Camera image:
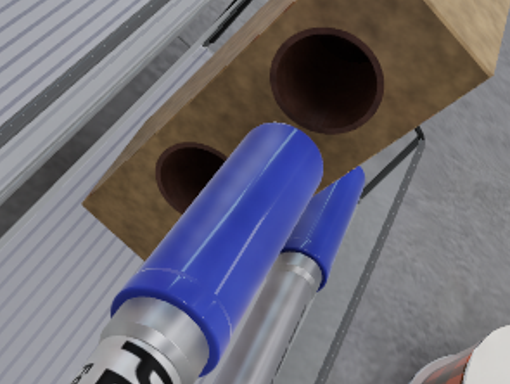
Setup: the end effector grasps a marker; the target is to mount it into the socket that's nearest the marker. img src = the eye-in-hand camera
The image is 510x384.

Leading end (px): (282, 160)
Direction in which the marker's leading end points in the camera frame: [0.43, -0.64, 0.64]
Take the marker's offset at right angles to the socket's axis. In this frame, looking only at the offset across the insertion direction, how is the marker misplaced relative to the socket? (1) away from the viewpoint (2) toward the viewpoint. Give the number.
1
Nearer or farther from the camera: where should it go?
nearer
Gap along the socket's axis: 17.9 mm
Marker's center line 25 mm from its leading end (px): (226, 242)
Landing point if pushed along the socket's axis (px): (309, 109)
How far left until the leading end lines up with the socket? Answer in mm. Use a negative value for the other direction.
-0.5
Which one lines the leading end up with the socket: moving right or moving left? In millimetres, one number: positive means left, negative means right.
-0.5
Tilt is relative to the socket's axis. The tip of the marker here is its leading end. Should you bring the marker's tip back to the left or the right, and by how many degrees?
The left, 4.2°
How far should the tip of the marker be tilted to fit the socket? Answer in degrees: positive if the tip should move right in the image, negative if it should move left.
-4.2°
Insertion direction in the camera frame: [0.37, -0.67, 0.65]
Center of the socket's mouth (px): (325, 83)
